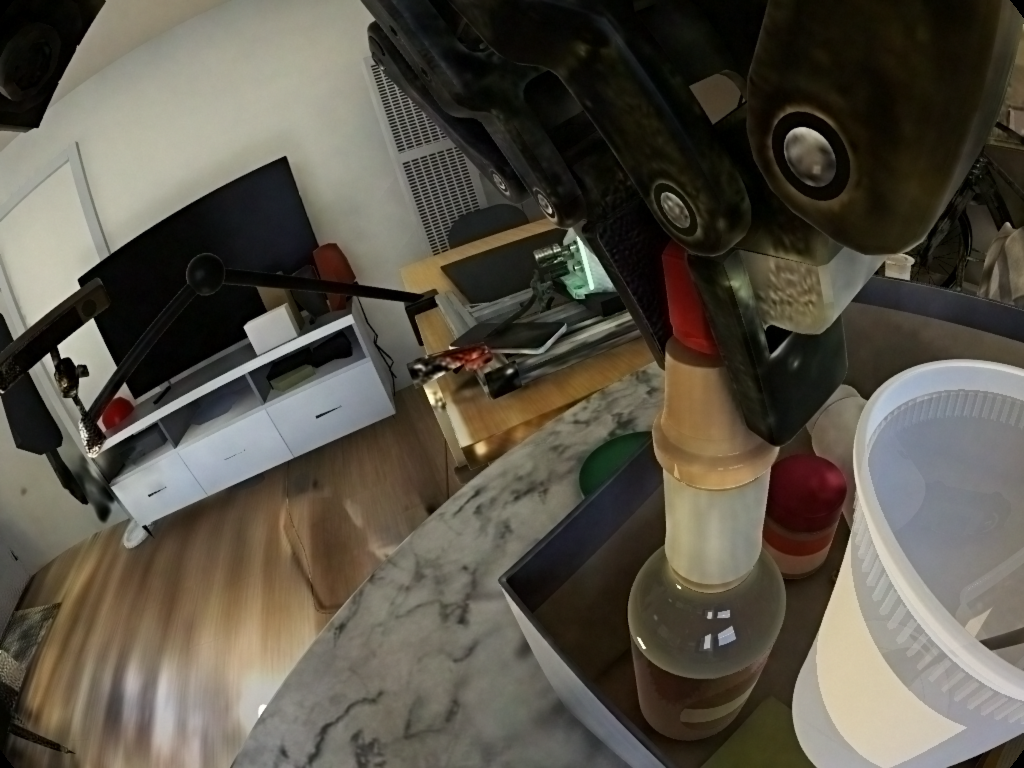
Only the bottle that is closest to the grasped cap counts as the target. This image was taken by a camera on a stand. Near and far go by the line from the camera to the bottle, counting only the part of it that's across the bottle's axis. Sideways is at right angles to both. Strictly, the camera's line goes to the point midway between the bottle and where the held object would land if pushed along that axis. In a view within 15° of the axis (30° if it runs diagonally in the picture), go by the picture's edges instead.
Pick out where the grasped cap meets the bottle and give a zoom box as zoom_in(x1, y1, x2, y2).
zoom_in(610, 190, 890, 470)
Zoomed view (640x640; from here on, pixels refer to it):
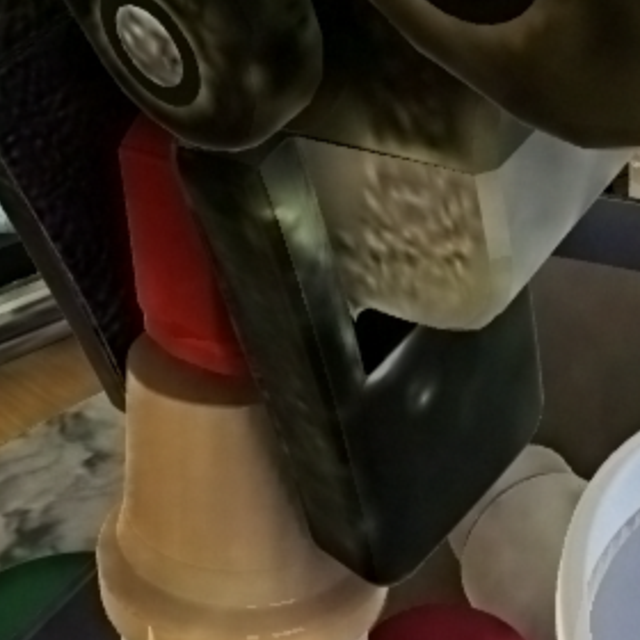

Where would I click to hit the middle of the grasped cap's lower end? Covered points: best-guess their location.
(290, 308)

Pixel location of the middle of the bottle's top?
(237, 348)

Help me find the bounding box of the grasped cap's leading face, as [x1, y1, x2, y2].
[144, 251, 436, 382]

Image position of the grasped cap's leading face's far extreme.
(282, 252)

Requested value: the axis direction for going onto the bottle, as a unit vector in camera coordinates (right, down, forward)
[0.27, 0.84, 0.46]

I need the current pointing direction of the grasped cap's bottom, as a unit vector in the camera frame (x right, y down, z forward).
[0.25, 0.85, 0.46]

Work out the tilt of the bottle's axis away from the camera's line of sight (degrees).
63

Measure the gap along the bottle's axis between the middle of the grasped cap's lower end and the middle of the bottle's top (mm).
1.9

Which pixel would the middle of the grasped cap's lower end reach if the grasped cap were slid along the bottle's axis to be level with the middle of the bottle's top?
(291, 329)

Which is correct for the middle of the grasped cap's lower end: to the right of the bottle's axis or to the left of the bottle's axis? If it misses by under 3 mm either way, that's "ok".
Right

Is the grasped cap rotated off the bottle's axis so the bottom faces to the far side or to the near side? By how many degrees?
1° to the near side

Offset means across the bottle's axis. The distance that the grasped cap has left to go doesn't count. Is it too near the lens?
No
